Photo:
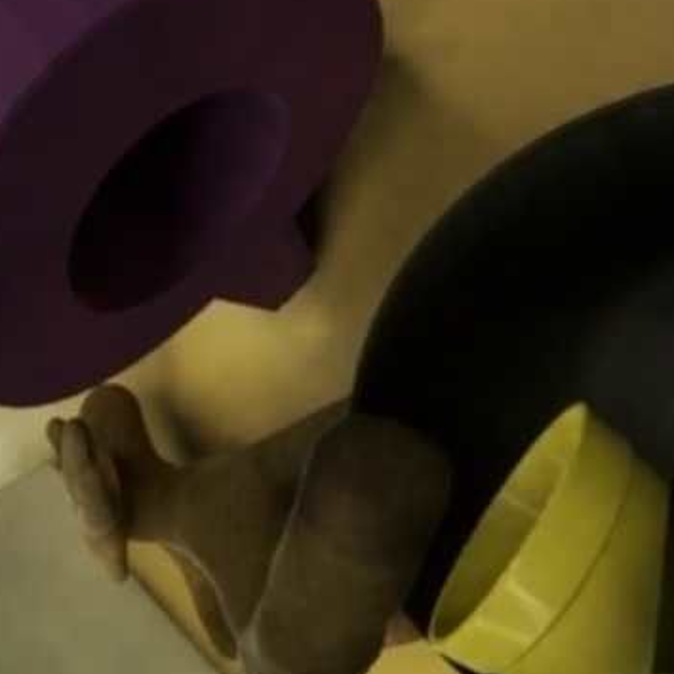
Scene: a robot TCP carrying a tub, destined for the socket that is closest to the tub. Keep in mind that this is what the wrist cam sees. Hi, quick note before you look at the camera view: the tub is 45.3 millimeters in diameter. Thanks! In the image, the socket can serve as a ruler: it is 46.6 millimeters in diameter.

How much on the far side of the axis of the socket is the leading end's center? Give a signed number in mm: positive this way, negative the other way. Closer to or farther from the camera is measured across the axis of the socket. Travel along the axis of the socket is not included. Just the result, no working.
-2
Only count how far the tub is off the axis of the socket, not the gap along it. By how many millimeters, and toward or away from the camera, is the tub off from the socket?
2 mm toward the camera.
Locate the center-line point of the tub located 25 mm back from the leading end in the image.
(630, 598)
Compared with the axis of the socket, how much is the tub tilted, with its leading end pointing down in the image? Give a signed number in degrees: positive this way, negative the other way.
+10
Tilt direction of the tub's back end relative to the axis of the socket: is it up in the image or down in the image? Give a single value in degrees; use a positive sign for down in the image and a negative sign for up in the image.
-10
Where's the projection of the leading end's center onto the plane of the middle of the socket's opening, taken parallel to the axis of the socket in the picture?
(179, 202)
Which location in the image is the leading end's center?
(501, 521)
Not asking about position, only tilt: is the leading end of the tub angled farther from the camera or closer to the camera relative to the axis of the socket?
farther
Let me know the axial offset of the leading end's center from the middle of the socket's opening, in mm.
72 mm
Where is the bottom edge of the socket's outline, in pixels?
(89, 313)
